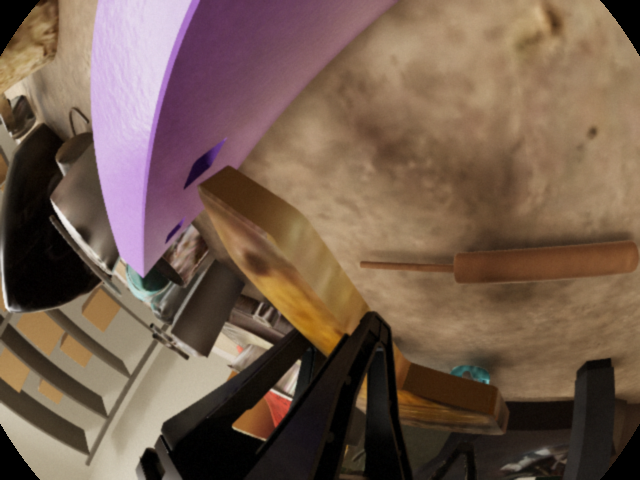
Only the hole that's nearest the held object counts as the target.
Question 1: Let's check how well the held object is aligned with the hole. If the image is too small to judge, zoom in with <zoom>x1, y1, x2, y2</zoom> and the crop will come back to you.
<zoom>110, 90, 370, 350</zoom>
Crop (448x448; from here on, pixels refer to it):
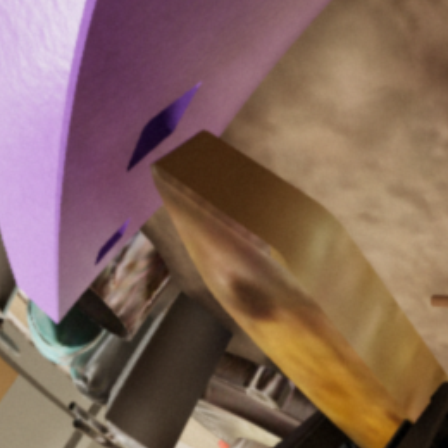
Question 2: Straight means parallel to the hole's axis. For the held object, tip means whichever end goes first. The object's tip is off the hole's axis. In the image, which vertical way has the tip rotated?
Up
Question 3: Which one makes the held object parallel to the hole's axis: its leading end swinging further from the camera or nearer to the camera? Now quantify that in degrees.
further, 0.5°
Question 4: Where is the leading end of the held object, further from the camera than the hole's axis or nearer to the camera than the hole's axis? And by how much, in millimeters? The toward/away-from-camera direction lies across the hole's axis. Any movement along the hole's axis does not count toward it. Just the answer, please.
nearer, 4.0 mm
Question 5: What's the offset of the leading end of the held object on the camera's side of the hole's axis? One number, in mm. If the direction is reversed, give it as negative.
4.0
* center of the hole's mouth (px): (161, 128)
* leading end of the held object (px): (175, 147)
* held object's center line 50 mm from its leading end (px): (338, 345)
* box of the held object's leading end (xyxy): [145, 125, 204, 169]
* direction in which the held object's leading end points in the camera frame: [-0.58, -0.76, -0.31]
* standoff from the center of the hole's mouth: 5.3 mm
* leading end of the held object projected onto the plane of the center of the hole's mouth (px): (155, 128)
